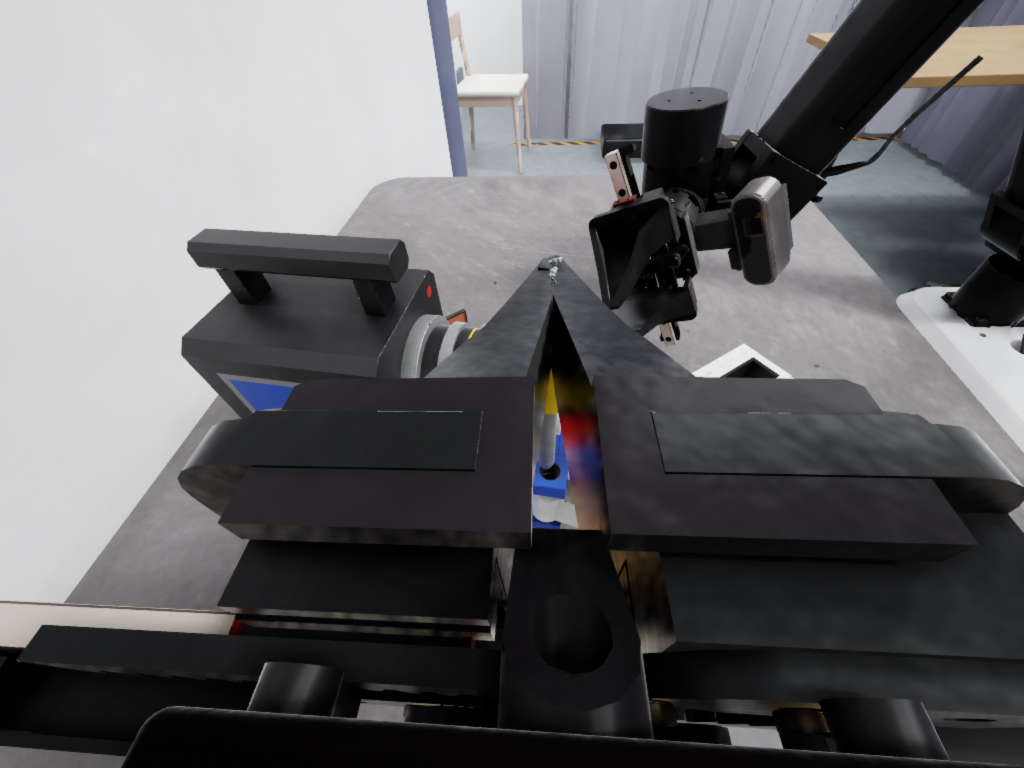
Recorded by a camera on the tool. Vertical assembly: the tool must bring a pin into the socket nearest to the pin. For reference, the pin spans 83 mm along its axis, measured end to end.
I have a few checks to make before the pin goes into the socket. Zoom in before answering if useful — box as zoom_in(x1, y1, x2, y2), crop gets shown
zoom_in(500, 400, 600, 500)
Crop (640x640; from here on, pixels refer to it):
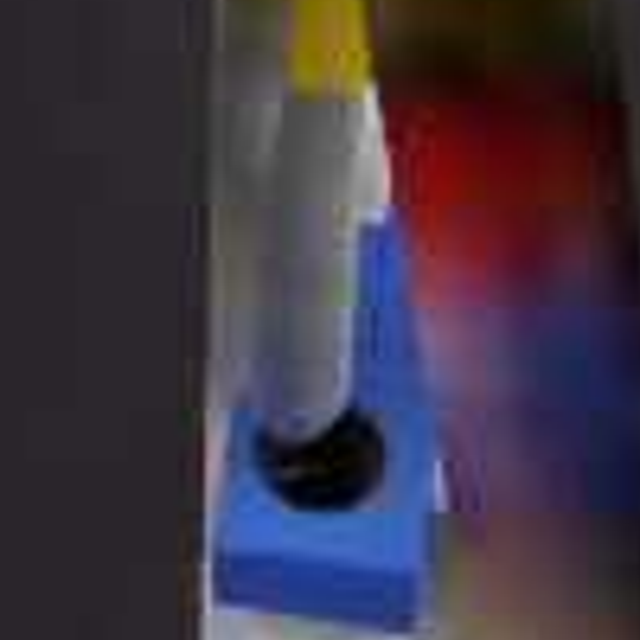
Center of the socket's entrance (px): (320, 454)
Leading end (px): (295, 418)
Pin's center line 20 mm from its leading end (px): (297, 274)
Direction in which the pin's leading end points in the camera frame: [0.06, 0.61, 0.79]
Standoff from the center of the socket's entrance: 5.3 mm
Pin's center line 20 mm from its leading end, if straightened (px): (301, 258)
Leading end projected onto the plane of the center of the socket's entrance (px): (293, 457)
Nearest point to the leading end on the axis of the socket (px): (322, 416)

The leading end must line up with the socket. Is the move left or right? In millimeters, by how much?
1.8 mm right

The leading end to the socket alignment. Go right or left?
Right

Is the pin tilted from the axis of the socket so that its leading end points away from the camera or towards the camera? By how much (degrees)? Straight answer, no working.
3° away

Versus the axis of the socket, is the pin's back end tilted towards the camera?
Yes
